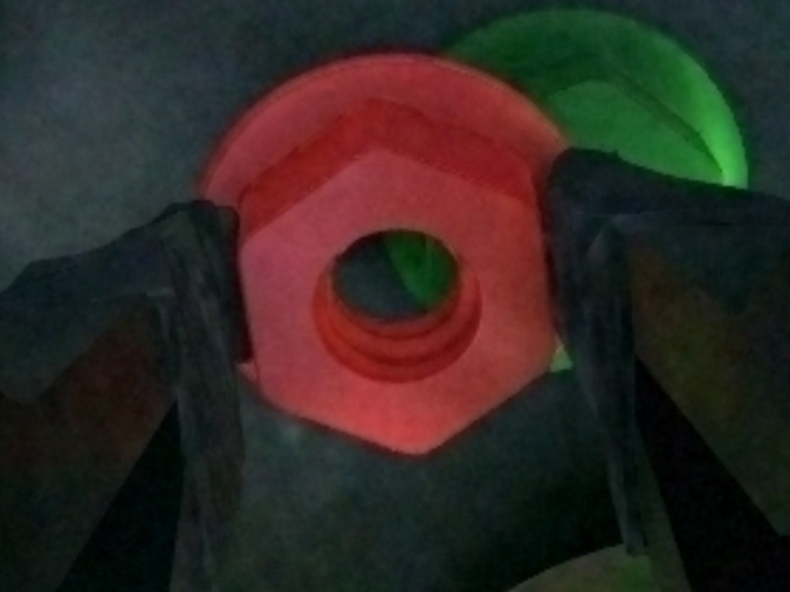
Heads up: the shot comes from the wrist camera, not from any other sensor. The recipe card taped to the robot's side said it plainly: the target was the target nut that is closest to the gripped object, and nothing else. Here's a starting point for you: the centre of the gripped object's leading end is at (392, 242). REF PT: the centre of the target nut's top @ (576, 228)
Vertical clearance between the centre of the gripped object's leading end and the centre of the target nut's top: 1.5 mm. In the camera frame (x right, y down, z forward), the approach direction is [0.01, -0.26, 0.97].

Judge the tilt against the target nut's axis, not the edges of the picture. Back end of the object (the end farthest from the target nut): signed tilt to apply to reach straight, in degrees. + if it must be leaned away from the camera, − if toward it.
-4°
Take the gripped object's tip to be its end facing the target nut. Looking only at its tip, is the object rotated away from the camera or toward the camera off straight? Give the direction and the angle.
Toward the camera, 4°
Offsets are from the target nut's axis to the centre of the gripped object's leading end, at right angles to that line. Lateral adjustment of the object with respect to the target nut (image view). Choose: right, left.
Right
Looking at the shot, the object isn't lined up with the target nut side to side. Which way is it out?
Left
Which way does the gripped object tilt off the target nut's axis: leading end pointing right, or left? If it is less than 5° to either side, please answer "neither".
neither
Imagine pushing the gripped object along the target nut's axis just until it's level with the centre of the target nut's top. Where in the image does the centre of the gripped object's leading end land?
(392, 237)
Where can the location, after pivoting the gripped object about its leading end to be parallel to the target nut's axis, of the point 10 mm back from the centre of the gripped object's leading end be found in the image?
(393, 283)
